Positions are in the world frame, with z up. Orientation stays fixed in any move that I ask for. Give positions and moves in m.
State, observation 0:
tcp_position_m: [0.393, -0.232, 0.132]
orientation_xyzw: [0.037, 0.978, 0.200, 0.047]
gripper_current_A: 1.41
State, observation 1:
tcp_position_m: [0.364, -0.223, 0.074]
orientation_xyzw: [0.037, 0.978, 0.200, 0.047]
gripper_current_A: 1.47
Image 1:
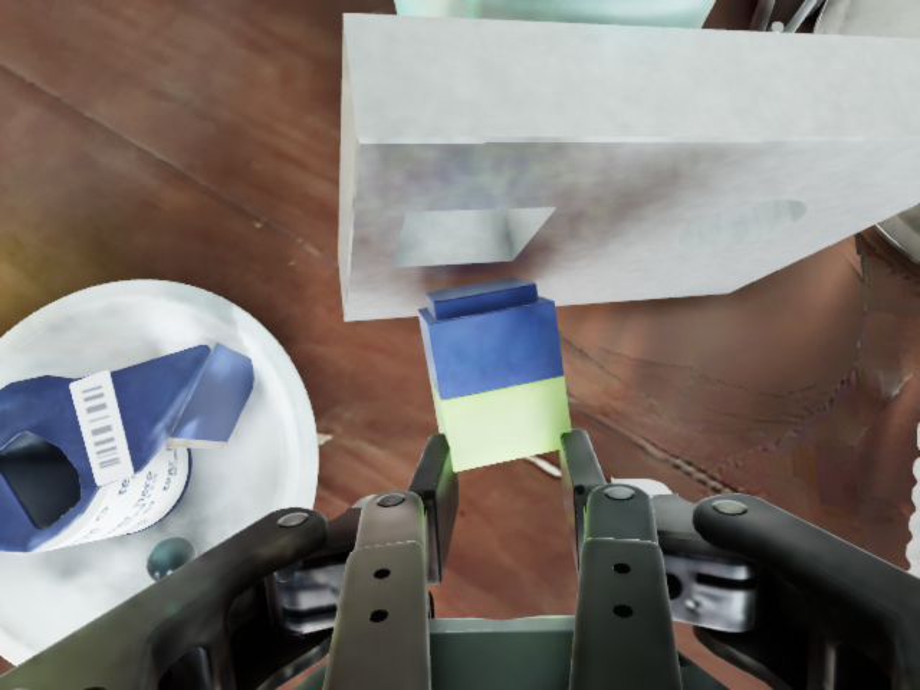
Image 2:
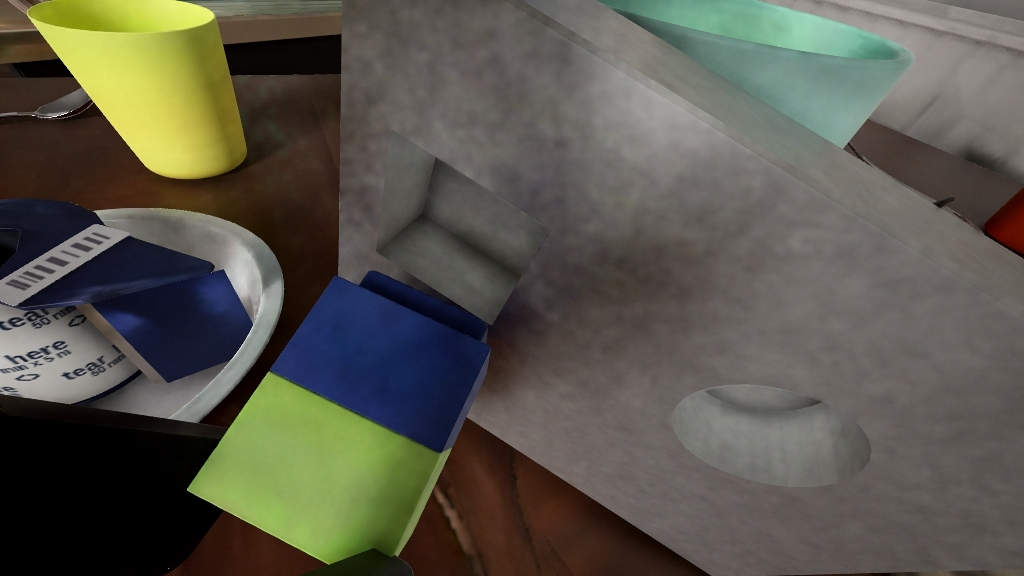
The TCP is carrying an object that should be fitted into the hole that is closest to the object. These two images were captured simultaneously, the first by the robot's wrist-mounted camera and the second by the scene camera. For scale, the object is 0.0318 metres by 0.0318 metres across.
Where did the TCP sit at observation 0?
[0.393, -0.232, 0.132]
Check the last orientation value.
[0.037, 0.978, 0.200, 0.047]
